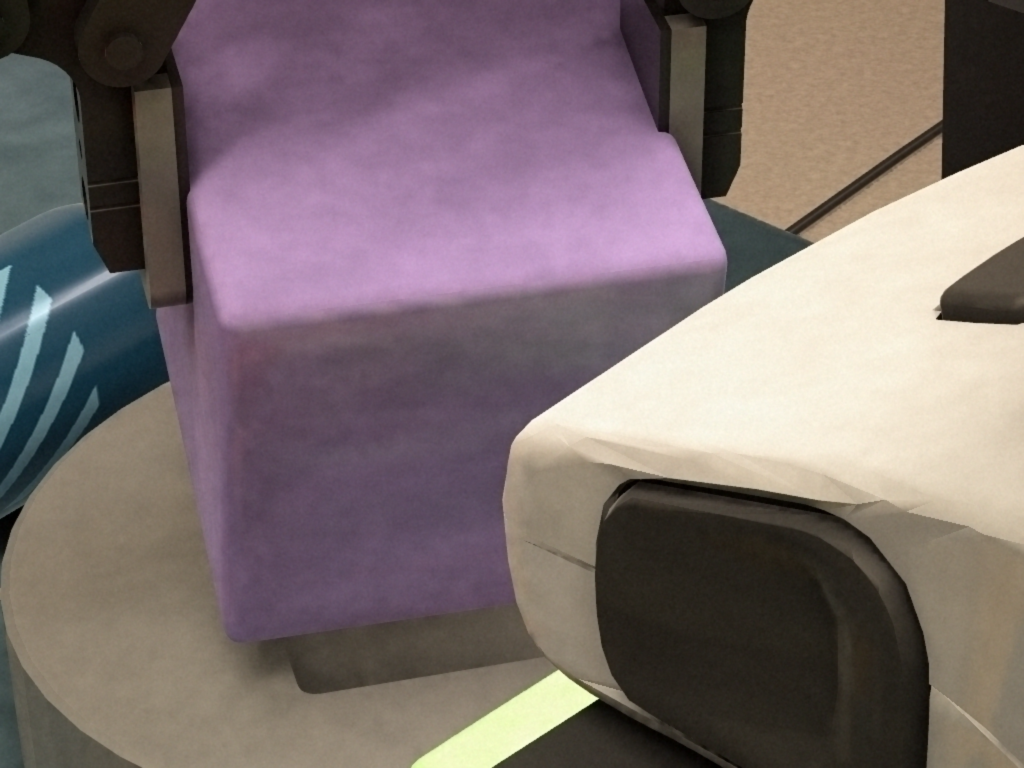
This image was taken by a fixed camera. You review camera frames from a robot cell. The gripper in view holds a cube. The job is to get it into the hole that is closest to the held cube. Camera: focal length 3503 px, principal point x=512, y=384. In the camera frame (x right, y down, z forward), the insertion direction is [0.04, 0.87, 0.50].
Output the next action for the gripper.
Swing the cube's upper end 4 degrees left and 17 degrees farther from the camera, pivoting on its leading end. Shift the cube 11 mm right and 2 mm farther from the camera. Then guide it straight in.
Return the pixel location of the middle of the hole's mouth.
x=484, y=533
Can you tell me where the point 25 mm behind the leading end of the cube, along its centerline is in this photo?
x=416, y=335
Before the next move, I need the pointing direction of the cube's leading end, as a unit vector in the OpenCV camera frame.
[-0.05, 0.68, 0.73]
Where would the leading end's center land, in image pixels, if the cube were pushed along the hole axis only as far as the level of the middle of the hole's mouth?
x=418, y=543
